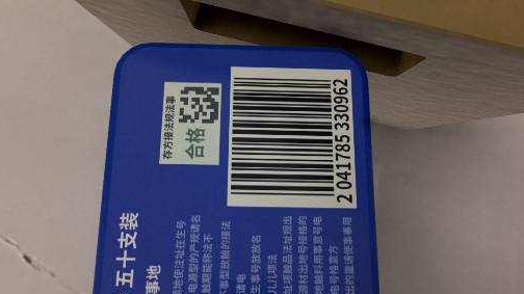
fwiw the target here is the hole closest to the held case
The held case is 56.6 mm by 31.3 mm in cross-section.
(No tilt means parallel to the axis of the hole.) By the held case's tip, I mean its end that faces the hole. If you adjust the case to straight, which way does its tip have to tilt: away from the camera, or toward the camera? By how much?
Toward the camera, 18 degrees
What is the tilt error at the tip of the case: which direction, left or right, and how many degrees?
Left, 12°
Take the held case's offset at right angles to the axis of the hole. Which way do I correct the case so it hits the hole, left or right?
right
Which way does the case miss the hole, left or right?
left
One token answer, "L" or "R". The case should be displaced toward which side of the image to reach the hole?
R
